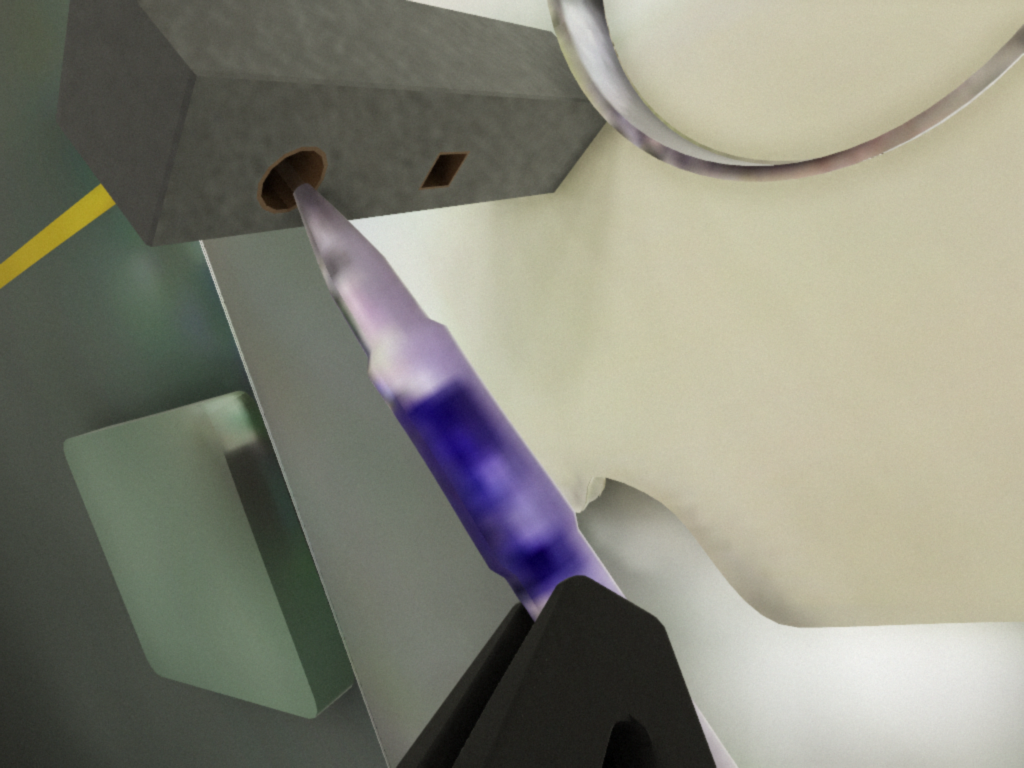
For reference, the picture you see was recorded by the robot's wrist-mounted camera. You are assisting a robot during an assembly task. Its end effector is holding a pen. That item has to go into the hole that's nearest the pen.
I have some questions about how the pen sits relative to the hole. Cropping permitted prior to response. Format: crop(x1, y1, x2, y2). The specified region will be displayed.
crop(190, 80, 510, 400)
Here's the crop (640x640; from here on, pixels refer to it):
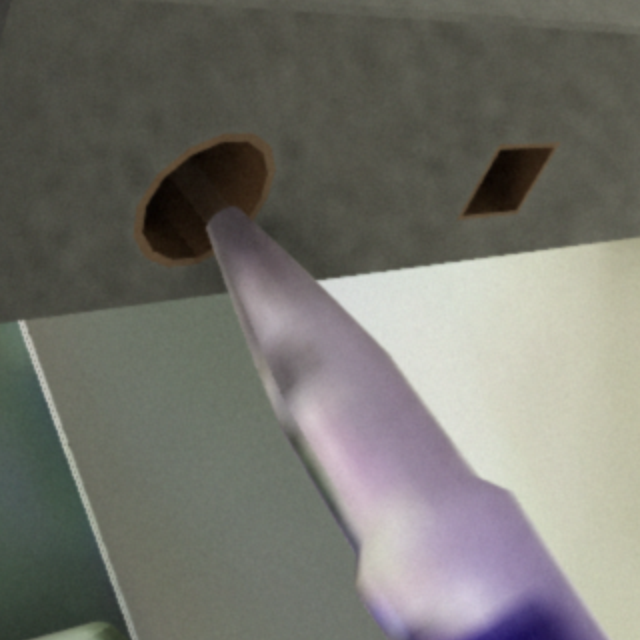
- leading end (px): (223, 220)
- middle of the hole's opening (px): (209, 202)
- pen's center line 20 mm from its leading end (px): (386, 463)
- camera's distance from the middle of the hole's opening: 9.7 cm
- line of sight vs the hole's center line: 55 deg
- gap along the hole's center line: 2 mm
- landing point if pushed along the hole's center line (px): (207, 201)

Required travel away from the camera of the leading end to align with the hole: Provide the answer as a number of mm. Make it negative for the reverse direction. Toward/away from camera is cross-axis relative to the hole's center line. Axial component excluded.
0

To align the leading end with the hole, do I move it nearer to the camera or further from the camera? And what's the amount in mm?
0 mm

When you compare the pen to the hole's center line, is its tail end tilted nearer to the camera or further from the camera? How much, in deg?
5 deg further

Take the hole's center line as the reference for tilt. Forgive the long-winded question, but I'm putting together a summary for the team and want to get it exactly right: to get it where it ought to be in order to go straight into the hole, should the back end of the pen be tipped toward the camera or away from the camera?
Toward

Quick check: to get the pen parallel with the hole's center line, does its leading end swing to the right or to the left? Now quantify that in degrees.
5 deg left

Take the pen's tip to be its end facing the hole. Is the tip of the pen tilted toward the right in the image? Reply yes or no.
yes
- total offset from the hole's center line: 0 mm
